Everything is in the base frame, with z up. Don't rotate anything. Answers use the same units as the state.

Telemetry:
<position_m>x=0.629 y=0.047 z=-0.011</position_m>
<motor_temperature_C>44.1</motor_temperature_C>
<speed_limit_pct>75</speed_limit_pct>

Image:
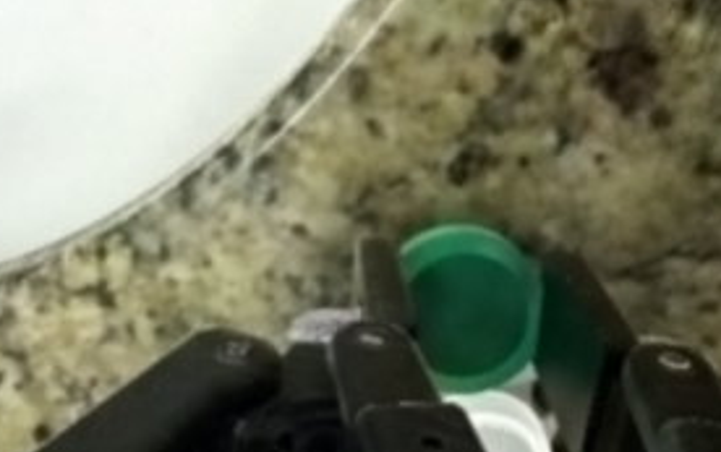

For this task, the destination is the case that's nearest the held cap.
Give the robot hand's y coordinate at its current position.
0.047
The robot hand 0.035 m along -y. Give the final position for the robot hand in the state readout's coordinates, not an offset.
x=0.629 y=0.012 z=-0.011
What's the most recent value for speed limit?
75%
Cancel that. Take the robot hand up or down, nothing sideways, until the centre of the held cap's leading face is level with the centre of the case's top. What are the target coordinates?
x=0.629 y=0.047 z=-0.025
